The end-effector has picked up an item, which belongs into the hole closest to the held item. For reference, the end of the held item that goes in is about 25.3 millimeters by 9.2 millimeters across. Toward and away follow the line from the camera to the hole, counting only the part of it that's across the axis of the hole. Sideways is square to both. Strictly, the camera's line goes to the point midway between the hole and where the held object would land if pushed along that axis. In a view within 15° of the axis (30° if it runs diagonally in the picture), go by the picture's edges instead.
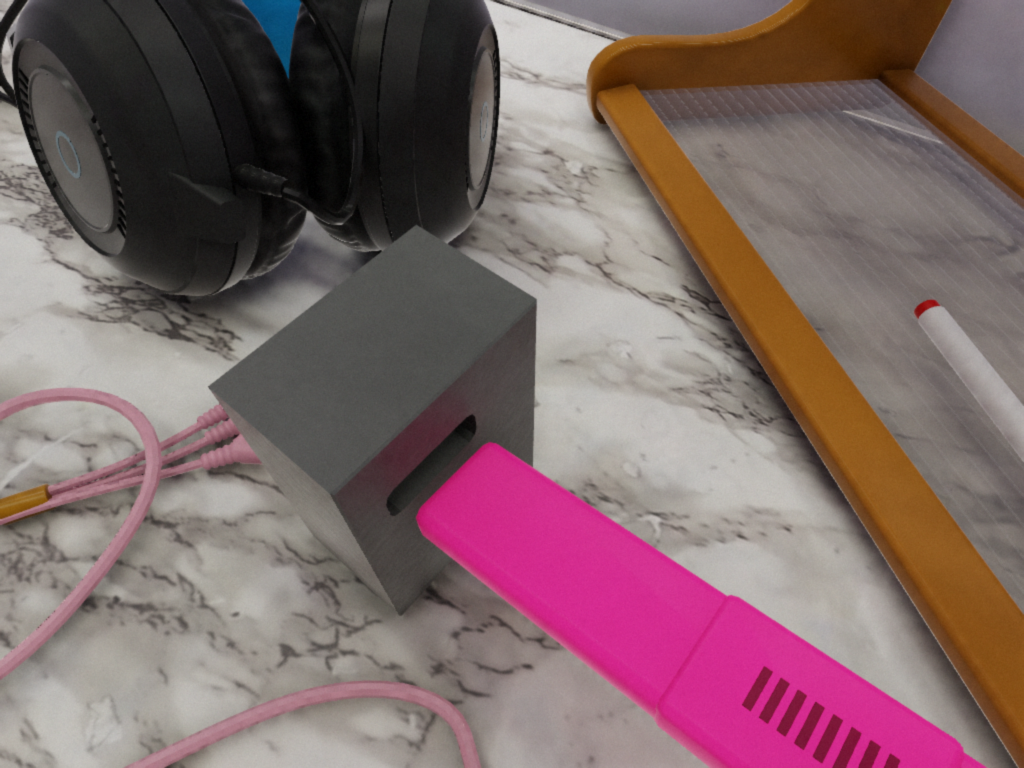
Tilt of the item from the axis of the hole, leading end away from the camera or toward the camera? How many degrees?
away, 6 degrees
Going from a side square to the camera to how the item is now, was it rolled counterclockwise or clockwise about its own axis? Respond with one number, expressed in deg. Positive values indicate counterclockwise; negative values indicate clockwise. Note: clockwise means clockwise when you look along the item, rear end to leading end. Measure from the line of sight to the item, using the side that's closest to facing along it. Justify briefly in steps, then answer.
Across its leading end, its midline runs from [413, 521] to [489, 446]
Square to the camera, that would run from [419, 528] to [485, 437]
So it's rolled about 21° clockwise
So: -21
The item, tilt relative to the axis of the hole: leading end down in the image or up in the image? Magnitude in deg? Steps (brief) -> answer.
Leading end at [452, 482]
50 mm back along its center line: [647, 623]
If it were straight, that would be at [643, 633]
The difference has a component of 10.3 px up in the image
At about 5.36 px/mm, that's 10.3 / 5.36 = 1.9 mm
Its rear end leans asin(1.9 / 50) = 2° that way, so its leading end points down in the image
So: down, 2 degrees
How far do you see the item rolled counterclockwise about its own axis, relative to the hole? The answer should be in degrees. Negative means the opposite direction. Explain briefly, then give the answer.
Across its leading end, its midline runs from [413, 521] to [489, 446]
Matched to the hole, that would run from [414, 523] to [488, 444]
So it's rolled about 4° clockwise
So: -4
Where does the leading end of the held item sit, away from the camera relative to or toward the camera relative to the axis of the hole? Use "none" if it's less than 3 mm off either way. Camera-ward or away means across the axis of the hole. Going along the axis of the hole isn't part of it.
away
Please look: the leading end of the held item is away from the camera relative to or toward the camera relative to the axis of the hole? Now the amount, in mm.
away, 6.2 mm
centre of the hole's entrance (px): [433, 464]
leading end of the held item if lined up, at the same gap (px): [446, 474]
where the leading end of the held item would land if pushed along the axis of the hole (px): [440, 473]
